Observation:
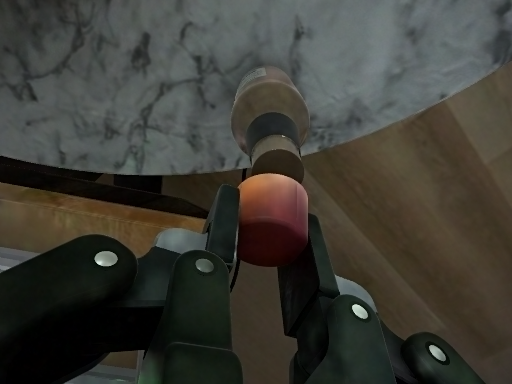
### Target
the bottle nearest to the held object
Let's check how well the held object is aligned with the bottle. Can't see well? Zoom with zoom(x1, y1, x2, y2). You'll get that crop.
zoom(150, 120, 320, 290)
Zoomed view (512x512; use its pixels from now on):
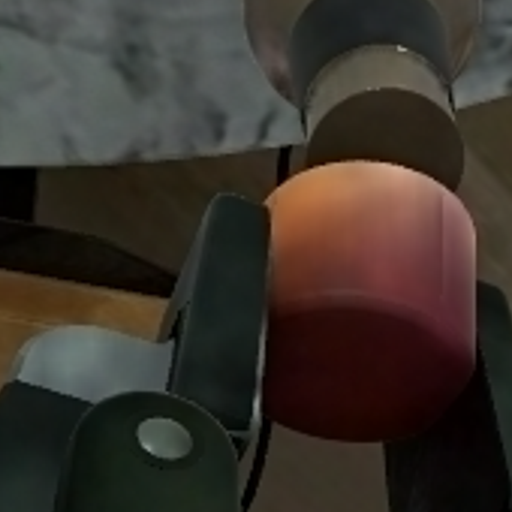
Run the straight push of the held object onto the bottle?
No. Tilt the held object's tail end 8° right and 19° to the near side, pivoting on its leading end. Shift the held object 3.7 mm right and 0.5 mm to the far side. Then push it straight on.
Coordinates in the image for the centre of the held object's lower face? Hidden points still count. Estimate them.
(363,241)
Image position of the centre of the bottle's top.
(385,163)
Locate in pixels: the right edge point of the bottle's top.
(465,153)
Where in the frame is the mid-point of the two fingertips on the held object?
(333,302)
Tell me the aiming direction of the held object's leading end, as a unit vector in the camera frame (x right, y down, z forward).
[0.09, -0.71, 0.70]
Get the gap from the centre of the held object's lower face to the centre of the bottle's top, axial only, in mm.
22.4
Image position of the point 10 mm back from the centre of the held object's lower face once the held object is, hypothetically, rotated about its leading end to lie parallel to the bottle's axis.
(367,285)
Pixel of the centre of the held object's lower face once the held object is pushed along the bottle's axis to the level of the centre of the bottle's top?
(356,163)
